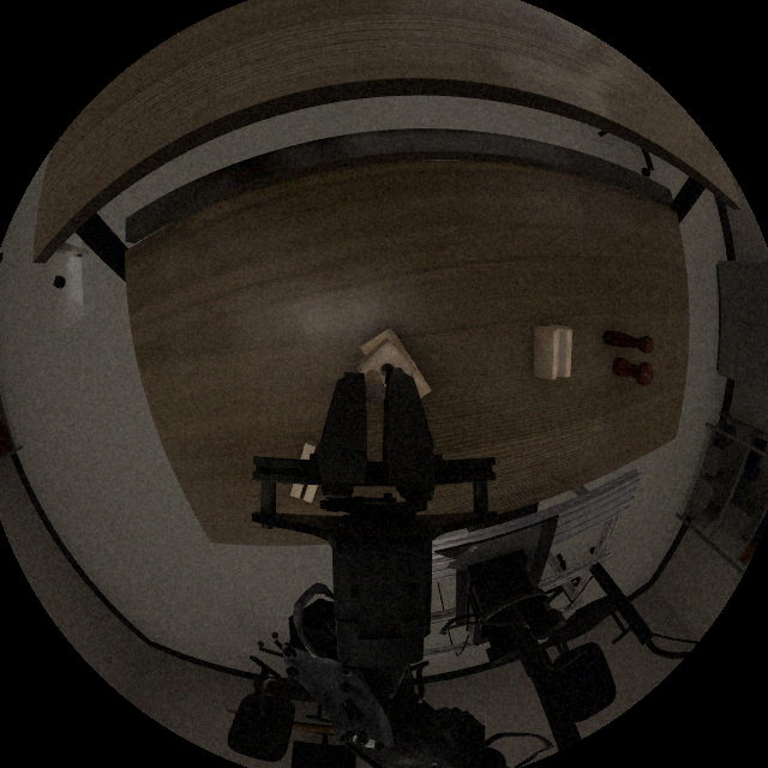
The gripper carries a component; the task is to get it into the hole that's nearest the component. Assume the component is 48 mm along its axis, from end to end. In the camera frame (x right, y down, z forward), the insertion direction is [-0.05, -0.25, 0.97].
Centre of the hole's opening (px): (387, 370)
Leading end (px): (372, 377)
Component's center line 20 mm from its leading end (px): (373, 382)
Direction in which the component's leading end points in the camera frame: [-0.06, -0.17, 0.98]
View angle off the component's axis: 9°

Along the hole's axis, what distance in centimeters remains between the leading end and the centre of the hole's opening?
Can't tell exactly when looking along the axis: roughly 1.20 to 3.30 cm. A side view would help.
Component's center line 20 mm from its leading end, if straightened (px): (373, 385)

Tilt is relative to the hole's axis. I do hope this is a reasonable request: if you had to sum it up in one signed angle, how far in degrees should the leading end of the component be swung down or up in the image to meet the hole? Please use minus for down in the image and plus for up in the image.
+4°

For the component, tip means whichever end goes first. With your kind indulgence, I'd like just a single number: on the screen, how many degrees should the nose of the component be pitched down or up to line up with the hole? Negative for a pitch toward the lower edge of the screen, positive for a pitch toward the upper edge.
+4°

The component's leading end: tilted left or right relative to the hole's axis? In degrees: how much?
1° left

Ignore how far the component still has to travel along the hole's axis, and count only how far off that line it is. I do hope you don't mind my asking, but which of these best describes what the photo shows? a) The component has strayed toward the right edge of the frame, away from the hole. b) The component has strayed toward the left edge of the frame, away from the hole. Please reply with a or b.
b

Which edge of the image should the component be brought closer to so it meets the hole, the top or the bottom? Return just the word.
bottom

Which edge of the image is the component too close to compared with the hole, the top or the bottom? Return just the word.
top
